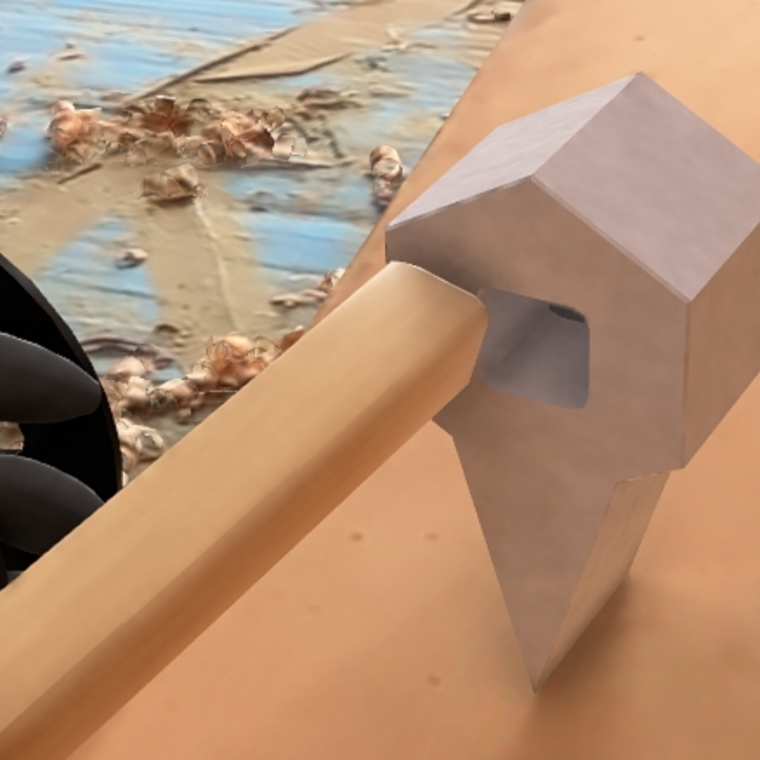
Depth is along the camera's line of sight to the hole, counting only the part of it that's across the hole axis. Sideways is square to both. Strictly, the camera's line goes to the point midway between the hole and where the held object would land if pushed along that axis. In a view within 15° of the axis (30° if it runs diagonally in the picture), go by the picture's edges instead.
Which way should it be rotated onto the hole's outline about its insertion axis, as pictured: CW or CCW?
CCW

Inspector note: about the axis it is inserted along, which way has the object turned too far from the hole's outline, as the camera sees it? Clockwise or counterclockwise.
clockwise

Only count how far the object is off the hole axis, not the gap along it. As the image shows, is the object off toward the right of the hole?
No

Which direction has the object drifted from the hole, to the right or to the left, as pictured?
It has drifted to the left.

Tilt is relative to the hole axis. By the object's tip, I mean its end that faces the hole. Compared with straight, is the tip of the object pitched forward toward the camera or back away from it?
The tip is pitched back away from the camera.

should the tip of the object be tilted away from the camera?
no

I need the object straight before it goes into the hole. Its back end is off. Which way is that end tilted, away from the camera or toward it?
Toward the camera.
